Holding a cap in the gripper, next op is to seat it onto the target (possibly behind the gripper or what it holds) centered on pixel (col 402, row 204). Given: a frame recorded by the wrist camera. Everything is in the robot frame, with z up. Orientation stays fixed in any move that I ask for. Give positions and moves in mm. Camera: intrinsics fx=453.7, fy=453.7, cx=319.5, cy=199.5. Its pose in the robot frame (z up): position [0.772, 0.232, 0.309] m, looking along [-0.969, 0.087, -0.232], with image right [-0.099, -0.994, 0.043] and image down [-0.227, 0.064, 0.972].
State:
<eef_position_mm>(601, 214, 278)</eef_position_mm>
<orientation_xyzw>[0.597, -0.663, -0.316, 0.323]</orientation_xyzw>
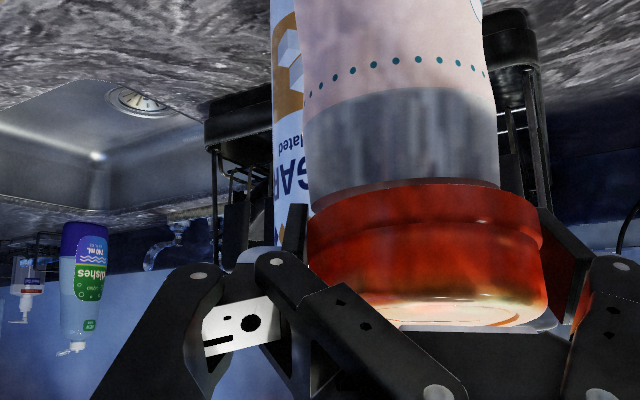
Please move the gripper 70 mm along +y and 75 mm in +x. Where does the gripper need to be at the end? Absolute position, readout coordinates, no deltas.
(676, 284, 278)
